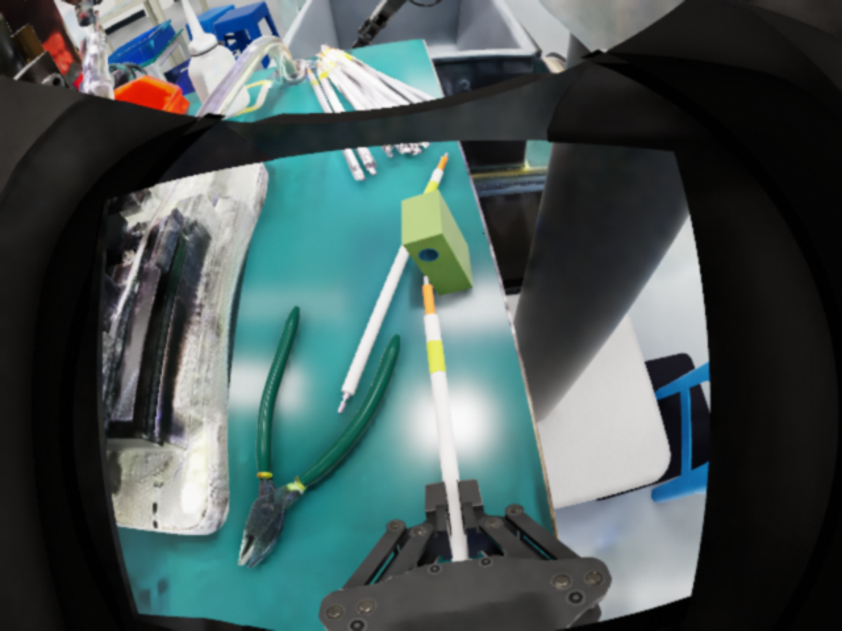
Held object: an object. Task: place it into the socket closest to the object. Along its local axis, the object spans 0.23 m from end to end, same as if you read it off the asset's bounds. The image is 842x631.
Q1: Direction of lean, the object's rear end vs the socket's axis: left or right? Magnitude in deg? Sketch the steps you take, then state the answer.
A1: Leading end at x=425, y=277
50 mm back along its center line: x=436, y=360
If it were straight, that would be at x=429, y=360
The difference has a component of 6.8 px right
At about 2.02 px/mm, that's 6.8 / 2.02 = 3.4 mm
Its rear end leans asin(3.4 / 50) = 4° that way, so its leading end points left
Answer: Right, 4 degrees
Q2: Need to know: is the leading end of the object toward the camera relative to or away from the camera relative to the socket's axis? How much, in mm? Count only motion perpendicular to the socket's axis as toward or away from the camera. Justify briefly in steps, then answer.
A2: Leading end at x=425, y=277, socket at x=428, y=255
Gap along the axis ≈ 11.4 mm
Pushed straight in, it lands at x=425, y=260
Its miss has a component of 5.5 px away from the camera
Scale that way ≈ 1.07 px/mm
Offset = 5.5 / 1.07 = 5.1 mm
Answer: Away, 5.1 mm
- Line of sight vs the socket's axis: 52 degrees
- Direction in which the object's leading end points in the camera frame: [-0.10, -0.87, 0.48]
